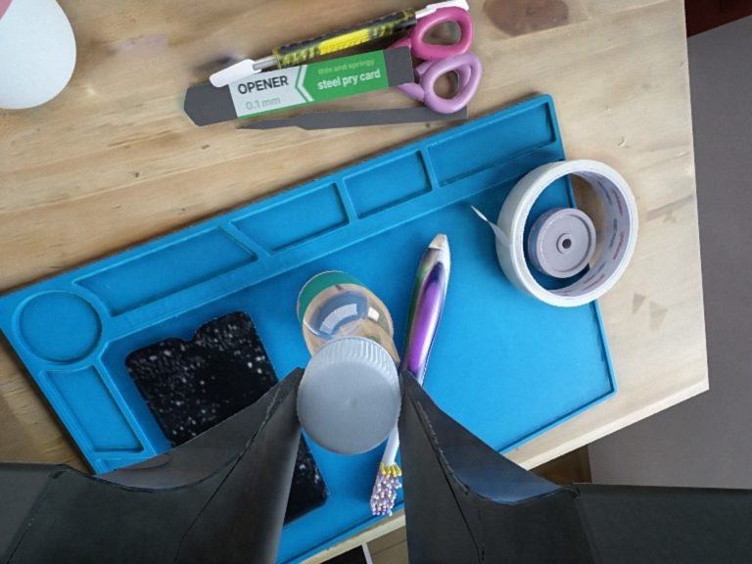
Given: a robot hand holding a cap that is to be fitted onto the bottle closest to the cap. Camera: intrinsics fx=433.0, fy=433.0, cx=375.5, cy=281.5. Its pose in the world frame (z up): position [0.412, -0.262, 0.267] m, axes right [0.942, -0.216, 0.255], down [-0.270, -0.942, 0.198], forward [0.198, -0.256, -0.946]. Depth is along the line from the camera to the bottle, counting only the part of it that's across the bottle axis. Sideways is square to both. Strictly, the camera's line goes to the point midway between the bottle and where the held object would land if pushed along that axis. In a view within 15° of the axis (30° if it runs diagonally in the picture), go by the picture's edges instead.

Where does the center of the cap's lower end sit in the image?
(351, 380)
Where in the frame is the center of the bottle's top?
(369, 362)
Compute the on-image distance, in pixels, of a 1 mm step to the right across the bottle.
2.4
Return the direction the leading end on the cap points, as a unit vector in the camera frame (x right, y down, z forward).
[-0.02, -0.11, 0.99]
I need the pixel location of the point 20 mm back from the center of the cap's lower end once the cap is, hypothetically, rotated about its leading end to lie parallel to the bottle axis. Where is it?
(364, 407)
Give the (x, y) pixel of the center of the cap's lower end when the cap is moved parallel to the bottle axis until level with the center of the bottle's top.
(338, 352)
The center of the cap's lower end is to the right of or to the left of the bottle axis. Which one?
Left
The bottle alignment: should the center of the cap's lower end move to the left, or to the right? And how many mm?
Right, 9.2 mm
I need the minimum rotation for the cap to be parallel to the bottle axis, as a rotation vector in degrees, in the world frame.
[8, 12, 0]
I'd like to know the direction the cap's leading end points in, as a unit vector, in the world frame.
[0.21, -0.14, -0.97]
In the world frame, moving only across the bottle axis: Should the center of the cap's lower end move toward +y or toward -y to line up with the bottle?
-y
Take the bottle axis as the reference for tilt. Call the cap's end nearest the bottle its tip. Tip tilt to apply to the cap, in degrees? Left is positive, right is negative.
+10°
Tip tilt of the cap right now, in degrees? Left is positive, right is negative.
-10°
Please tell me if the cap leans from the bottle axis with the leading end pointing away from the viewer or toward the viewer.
Away
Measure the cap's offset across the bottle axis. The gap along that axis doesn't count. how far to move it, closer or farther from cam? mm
farther, 11.1 mm
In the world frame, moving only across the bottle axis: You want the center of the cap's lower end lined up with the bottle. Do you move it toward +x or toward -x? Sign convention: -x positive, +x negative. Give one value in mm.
-11.6
